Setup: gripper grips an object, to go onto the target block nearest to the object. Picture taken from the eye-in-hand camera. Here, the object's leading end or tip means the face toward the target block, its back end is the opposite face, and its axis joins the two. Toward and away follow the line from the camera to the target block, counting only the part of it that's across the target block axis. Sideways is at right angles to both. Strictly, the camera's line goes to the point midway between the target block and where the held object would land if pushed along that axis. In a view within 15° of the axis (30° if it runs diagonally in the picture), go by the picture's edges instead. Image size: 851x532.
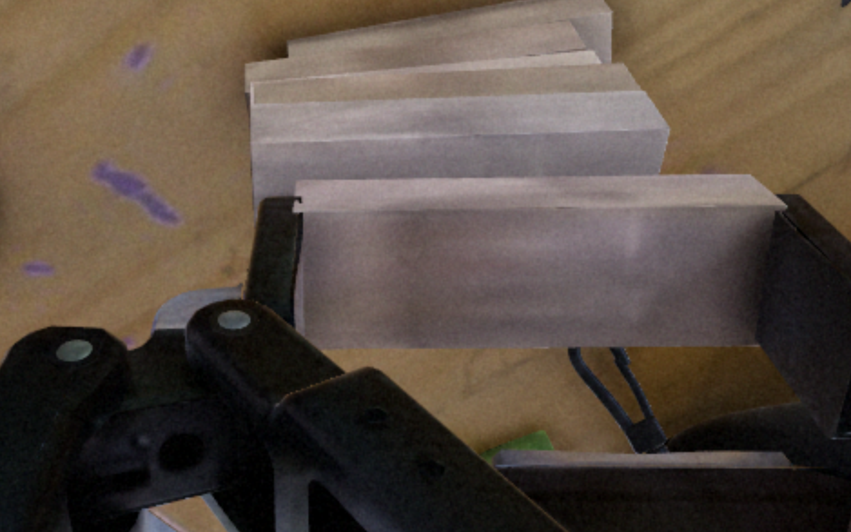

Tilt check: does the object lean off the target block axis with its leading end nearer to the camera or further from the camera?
Further
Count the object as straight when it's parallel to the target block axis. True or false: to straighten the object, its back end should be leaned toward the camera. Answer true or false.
false
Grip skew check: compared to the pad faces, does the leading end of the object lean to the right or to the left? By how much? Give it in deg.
0°
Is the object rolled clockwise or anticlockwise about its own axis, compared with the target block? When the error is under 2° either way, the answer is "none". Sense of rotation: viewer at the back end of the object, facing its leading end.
none
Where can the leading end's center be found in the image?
[516, 244]
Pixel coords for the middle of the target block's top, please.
[456, 193]
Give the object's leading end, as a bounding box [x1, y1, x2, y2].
[295, 173, 750, 310]
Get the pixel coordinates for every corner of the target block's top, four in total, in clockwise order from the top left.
[247, 142], [673, 126], [645, 240], [253, 255]
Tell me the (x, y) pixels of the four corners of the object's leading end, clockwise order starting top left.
[295, 179], [750, 173], [728, 306], [298, 310]
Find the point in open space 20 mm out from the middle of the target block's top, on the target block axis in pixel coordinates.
[476, 259]
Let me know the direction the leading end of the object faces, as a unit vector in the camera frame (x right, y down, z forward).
[0.02, -0.40, 0.92]
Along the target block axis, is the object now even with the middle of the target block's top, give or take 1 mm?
No
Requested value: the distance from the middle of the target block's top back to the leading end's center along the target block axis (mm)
16.9
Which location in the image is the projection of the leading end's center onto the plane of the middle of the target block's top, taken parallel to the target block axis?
[496, 190]
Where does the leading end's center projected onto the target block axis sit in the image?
[473, 248]
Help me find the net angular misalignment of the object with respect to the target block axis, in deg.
14
